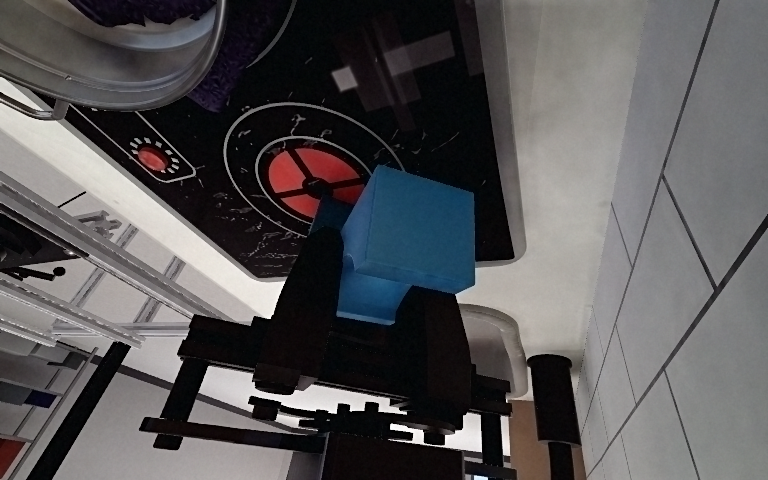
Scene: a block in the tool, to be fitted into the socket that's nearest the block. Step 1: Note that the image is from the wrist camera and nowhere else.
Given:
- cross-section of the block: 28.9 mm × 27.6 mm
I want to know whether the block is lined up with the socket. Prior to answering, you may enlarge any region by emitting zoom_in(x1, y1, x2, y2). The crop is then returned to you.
zoom_in(210, 130, 470, 390)
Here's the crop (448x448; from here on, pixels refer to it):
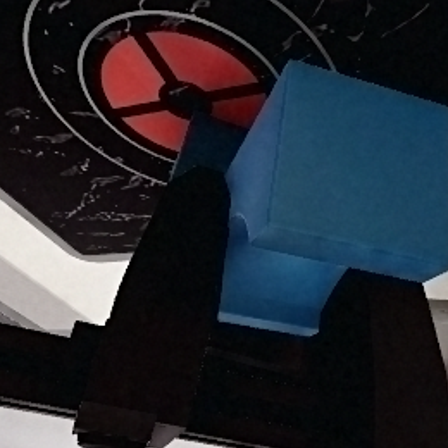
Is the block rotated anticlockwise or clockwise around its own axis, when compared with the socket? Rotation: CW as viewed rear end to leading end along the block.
anticlockwise
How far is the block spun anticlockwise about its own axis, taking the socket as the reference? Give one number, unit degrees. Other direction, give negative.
5
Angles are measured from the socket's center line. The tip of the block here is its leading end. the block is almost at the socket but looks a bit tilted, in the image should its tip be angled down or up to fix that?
its tip should be angled down.
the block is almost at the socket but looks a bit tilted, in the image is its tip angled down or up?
its tip is angled up.
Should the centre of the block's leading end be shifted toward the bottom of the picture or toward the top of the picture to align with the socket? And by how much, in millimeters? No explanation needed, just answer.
down, 1.7 mm
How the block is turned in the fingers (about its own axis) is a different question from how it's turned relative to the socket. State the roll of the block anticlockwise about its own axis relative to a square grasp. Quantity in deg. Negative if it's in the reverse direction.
3
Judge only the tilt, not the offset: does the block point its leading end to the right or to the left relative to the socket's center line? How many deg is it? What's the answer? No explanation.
right, 1°
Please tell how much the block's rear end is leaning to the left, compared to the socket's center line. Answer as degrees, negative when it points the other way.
1
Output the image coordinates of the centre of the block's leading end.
[258, 269]
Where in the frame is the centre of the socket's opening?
[244, 287]
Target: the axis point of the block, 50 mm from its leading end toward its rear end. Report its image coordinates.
[340, 189]
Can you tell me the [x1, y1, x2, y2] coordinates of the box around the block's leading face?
[187, 203, 319, 337]
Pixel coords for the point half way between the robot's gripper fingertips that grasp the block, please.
[289, 208]
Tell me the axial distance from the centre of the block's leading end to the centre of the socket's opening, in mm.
7.4 mm
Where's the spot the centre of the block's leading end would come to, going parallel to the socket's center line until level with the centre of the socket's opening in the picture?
[249, 281]
